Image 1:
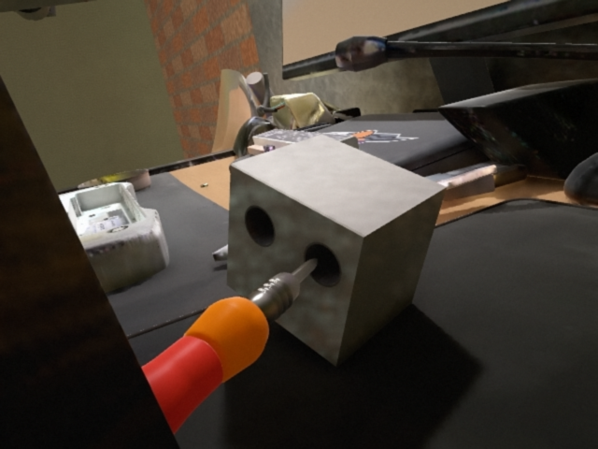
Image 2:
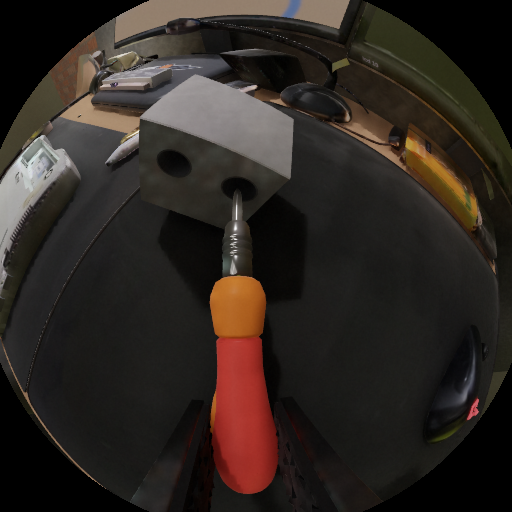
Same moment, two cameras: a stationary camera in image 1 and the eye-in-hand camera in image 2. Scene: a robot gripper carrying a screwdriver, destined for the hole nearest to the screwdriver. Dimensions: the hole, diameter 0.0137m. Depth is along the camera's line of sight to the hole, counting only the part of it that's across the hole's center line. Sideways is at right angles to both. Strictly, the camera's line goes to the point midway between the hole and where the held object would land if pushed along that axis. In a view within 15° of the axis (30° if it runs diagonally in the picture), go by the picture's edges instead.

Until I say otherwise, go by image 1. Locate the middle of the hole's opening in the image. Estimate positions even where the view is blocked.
x=322, y=264
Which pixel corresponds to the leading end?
x=316, y=259
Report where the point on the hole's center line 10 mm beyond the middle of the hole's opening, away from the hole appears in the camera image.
x=300, y=278
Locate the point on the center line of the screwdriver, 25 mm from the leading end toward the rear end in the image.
x=271, y=299
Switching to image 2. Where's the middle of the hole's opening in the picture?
x=239, y=189
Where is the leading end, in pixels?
x=237, y=188
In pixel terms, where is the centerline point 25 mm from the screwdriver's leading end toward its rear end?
x=237, y=249
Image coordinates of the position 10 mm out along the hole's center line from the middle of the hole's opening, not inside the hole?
x=233, y=209
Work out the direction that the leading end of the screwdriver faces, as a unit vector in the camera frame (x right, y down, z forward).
[-0.04, -0.94, 0.34]
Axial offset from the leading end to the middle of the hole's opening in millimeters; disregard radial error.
1.6 mm
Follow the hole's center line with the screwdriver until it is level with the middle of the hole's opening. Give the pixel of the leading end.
x=238, y=185
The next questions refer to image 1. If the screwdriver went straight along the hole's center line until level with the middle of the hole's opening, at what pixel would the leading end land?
x=320, y=257
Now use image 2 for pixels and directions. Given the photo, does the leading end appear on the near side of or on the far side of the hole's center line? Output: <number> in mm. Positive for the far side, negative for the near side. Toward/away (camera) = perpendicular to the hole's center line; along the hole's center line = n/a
-2.2
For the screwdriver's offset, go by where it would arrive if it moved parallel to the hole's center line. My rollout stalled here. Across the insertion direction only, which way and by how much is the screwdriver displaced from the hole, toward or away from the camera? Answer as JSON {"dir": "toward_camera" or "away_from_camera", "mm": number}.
{"dir": "toward_camera", "mm": 2.2}
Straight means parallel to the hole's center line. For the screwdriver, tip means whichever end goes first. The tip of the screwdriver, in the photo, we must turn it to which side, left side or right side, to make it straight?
right
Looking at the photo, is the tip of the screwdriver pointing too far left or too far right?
It's pointing too far left.
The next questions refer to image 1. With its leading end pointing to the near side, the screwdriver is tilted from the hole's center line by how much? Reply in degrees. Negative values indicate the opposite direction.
-9
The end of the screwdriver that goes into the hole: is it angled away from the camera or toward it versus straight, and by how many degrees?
Away from the camera, 9°
